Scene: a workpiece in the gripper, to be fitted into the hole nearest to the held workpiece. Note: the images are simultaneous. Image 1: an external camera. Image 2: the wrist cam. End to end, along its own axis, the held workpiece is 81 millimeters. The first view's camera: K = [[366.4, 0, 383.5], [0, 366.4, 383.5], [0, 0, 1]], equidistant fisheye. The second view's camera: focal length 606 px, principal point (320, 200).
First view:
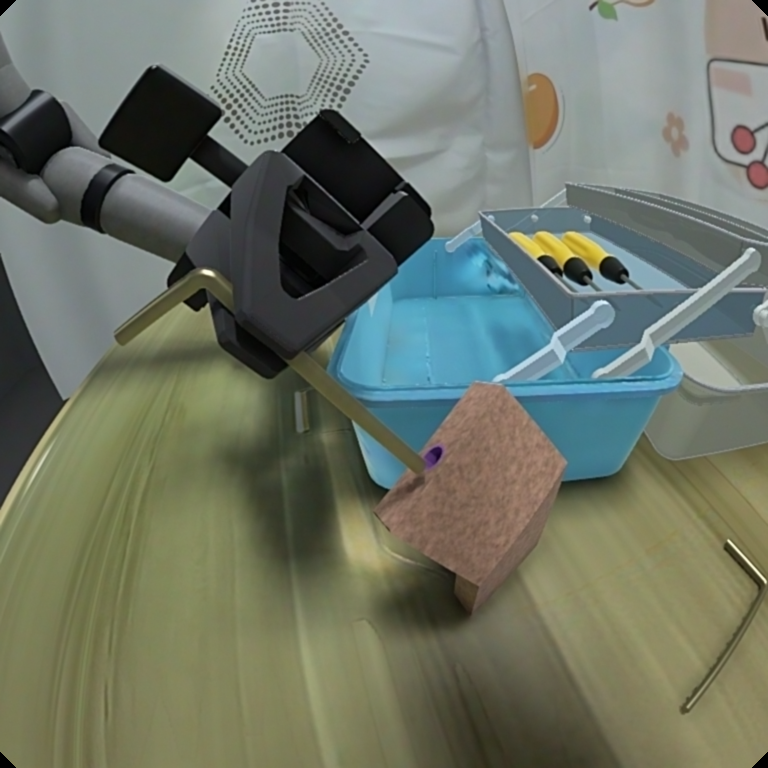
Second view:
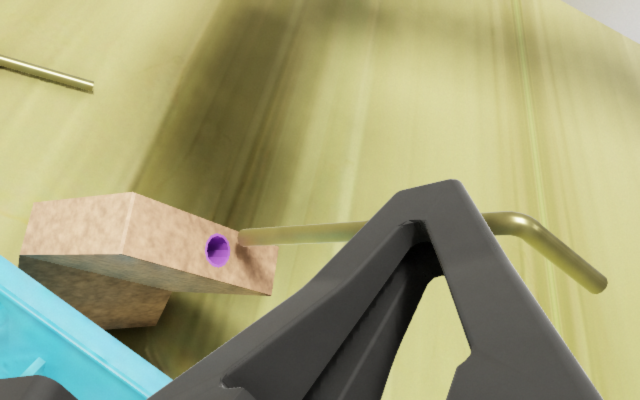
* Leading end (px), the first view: (420, 467)
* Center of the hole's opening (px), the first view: (432, 457)
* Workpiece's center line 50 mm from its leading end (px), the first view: (271, 337)
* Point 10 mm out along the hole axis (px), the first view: (408, 436)
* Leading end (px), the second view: (243, 237)
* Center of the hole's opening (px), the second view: (217, 250)
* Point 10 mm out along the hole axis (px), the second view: (246, 250)
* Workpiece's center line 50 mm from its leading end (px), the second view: (419, 228)
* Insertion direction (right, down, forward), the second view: [-0.80, 0.06, 0.59]
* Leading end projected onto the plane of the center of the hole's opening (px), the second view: (233, 238)
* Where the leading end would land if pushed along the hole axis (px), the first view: (429, 474)

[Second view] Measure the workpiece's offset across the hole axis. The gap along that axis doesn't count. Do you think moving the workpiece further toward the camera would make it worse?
No

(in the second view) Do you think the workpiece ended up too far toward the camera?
No

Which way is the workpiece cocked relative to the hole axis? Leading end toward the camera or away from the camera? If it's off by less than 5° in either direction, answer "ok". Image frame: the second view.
ok

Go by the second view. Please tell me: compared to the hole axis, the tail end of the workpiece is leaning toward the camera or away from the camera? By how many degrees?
Toward, 0.1°

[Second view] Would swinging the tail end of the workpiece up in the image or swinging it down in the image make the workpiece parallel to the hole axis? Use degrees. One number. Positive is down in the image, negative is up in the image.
0.9

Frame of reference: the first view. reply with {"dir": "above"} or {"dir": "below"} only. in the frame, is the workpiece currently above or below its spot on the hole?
{"dir": "below"}

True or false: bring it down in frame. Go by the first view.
False

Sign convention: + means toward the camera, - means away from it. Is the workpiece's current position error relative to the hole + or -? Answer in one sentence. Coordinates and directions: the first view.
The error is +.
